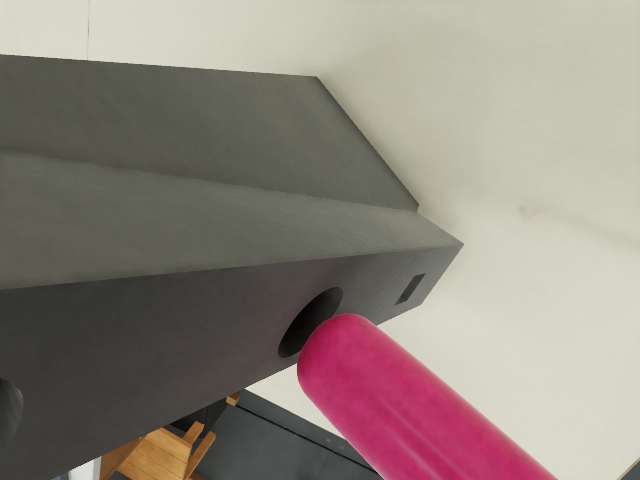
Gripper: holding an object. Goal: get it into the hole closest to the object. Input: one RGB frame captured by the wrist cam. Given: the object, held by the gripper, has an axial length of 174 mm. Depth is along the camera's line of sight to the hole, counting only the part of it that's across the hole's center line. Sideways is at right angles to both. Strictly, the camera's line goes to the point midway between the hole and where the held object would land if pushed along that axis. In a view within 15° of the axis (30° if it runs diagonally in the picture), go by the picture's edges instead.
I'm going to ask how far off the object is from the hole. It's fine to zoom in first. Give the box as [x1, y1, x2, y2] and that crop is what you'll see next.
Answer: [200, 200, 480, 480]
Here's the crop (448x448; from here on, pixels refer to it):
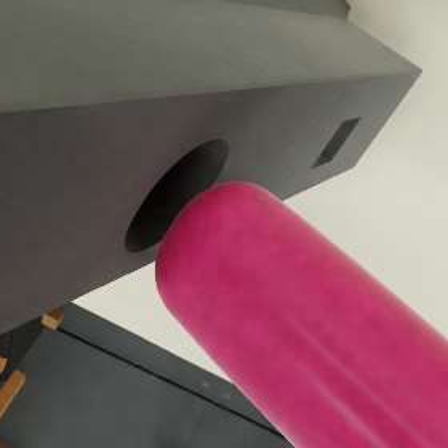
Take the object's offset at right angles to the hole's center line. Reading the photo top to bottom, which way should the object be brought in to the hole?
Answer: Toward the top
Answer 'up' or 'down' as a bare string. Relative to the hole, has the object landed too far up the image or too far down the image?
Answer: down
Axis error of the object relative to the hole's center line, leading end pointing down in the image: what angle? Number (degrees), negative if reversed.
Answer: 1
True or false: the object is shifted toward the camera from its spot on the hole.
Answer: True
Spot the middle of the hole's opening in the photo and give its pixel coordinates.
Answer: (178, 196)
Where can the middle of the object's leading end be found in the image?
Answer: (182, 215)
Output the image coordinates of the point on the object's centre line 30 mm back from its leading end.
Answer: (353, 374)
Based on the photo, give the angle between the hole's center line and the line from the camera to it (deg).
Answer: 71°
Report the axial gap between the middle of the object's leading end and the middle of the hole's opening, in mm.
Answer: 4.2 mm
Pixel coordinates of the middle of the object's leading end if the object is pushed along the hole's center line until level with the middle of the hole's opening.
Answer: (163, 196)
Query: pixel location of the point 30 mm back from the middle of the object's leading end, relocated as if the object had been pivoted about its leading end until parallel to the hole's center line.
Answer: (350, 378)
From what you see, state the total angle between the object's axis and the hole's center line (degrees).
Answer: 1°
